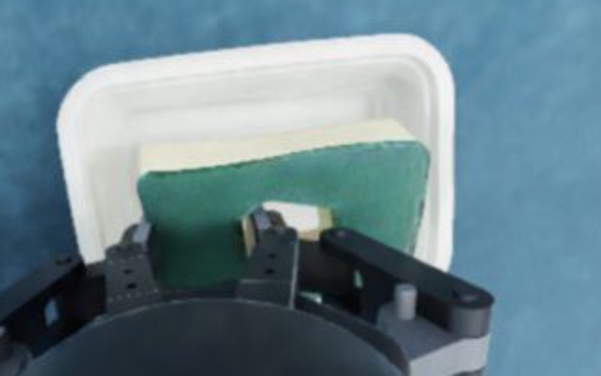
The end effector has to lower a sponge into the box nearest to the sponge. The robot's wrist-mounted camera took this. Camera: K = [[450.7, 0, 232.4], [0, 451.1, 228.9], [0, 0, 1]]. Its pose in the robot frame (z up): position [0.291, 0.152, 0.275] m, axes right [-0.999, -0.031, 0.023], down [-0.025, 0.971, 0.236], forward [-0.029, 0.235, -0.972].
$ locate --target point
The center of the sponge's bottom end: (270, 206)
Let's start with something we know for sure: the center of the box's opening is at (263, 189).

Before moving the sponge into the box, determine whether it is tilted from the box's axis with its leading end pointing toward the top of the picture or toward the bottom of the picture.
Up
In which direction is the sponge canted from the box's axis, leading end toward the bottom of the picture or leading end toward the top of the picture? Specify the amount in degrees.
Up, 19.2°
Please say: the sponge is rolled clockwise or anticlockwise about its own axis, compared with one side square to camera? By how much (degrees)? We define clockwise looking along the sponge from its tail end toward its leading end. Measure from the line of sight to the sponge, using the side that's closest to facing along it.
Clockwise, 12.8°
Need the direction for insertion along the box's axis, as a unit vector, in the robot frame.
[0.00, 0.00, -1.00]
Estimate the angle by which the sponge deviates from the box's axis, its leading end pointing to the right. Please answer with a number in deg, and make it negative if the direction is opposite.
-3.5
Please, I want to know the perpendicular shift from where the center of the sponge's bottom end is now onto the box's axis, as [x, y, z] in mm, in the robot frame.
[2.1, -5.9, 0.0]
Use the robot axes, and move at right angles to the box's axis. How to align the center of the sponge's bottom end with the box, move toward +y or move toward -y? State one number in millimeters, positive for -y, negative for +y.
6
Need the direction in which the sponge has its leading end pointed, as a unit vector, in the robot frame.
[0.07, -0.33, -0.94]
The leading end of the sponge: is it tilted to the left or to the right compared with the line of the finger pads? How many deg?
Hard to tell from this view: somewhere between 20.0° left and 55.0° right. I'd look again from closer, or from another side.
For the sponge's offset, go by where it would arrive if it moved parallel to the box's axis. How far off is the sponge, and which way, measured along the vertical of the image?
6 mm toward the bottom
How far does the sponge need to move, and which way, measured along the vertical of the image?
6 mm toward the top
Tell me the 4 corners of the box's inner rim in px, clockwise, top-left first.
(67, 85), (440, 49), (437, 281), (107, 313)
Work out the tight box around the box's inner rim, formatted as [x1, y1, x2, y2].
[67, 49, 440, 313]
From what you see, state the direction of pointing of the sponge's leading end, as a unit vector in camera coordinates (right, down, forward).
[-0.08, -0.54, 0.84]
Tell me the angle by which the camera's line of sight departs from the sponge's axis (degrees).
31.5°
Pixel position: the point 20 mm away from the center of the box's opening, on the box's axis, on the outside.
(267, 196)
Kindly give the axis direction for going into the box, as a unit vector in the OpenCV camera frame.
[-0.02, -0.24, 0.97]
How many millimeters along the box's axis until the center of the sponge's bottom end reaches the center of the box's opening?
Hard to tell when looking along the axis: about 0 to 21 mm. A side view would help.
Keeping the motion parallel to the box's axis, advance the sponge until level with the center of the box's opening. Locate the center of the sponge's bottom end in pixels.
(267, 201)
